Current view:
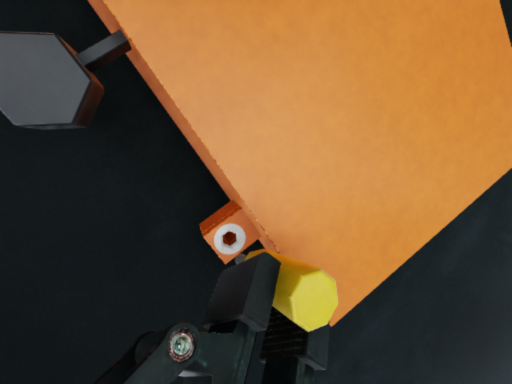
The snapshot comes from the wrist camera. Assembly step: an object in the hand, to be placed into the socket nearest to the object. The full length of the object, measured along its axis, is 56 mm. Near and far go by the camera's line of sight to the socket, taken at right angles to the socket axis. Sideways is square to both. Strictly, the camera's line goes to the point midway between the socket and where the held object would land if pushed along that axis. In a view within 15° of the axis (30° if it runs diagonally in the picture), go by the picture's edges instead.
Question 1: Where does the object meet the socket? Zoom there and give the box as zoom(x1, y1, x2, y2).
zoom(170, 200, 270, 300)
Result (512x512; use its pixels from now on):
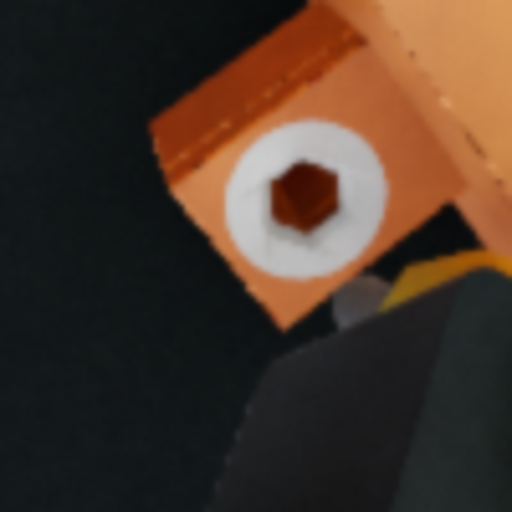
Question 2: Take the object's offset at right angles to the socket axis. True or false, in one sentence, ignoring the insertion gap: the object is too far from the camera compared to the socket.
True, it is too far from the camera.
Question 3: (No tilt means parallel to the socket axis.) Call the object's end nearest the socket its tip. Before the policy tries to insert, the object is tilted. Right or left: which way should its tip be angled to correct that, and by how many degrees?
Right, 12 degrees
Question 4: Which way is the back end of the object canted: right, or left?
It's canted right.
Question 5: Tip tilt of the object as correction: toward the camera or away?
As correction, the tip should be tilted 6° toward the camera.
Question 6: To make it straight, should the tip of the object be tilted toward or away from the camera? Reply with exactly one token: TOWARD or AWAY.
TOWARD
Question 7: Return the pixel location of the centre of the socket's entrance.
(306, 200)
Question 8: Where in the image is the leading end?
(345, 296)
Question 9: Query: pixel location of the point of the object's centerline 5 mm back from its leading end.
(366, 307)
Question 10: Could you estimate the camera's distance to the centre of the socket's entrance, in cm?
12.7 cm
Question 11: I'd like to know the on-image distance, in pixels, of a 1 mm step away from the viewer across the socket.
10.2
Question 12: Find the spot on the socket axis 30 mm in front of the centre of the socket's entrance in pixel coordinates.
(390, 337)
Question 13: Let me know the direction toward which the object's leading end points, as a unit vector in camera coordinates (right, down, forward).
[-0.40, 0.04, 0.91]
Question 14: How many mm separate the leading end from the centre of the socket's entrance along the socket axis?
11.1 mm
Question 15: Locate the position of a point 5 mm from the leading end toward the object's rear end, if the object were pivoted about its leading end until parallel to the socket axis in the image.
(359, 320)
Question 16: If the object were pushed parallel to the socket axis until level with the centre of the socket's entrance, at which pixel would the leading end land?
(318, 249)
